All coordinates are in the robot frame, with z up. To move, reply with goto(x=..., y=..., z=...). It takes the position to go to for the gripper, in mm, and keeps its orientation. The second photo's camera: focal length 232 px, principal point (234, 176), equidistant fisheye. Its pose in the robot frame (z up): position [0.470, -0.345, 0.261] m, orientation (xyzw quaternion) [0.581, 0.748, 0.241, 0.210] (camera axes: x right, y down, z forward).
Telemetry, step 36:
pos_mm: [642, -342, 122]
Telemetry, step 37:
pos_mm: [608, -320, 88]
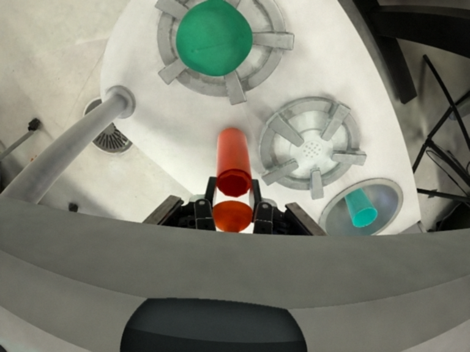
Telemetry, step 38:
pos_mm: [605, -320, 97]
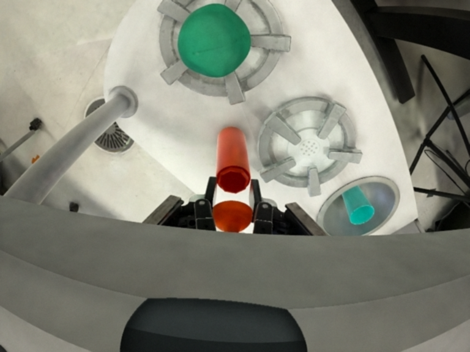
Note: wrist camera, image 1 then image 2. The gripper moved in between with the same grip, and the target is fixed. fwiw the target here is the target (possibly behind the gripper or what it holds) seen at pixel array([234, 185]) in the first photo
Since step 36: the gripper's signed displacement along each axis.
[-37, 22, -25]
